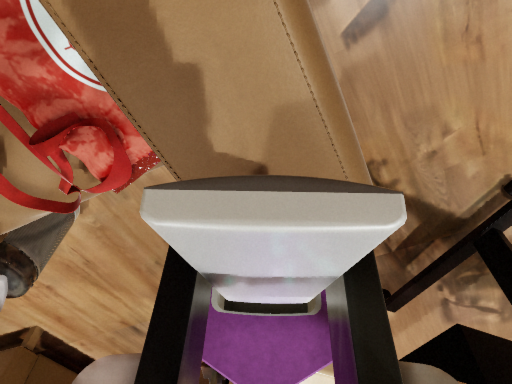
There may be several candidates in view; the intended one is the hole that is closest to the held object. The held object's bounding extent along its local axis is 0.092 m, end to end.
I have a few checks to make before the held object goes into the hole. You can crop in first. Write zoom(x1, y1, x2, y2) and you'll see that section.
zoom(150, 70, 410, 330)
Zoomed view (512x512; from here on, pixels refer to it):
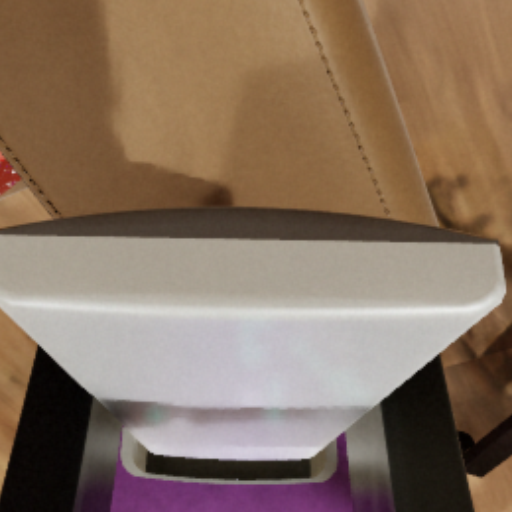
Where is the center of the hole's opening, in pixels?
(228, 445)
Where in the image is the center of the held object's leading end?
(231, 438)
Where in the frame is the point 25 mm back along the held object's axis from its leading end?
(232, 418)
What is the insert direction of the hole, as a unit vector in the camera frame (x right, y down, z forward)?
[0.02, 0.44, 0.90]
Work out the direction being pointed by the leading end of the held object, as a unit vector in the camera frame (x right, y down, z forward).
[0.03, 0.39, 0.92]
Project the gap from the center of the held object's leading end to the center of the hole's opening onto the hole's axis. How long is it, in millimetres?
Can't tell exactly when looking along the axis: roughly 0 to 13 mm. A look from the side would settle it.
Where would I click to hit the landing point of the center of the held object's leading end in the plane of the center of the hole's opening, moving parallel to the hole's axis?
(231, 443)
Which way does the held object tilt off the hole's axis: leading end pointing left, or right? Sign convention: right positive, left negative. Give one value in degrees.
0
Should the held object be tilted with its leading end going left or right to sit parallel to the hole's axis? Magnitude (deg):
0°
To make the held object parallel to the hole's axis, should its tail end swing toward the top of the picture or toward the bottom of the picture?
Up
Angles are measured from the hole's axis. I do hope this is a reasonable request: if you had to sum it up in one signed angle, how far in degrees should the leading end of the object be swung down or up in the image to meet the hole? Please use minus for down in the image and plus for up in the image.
-3°
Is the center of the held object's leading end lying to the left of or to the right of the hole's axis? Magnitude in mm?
0.5 mm right
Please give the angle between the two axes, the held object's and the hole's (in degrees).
3
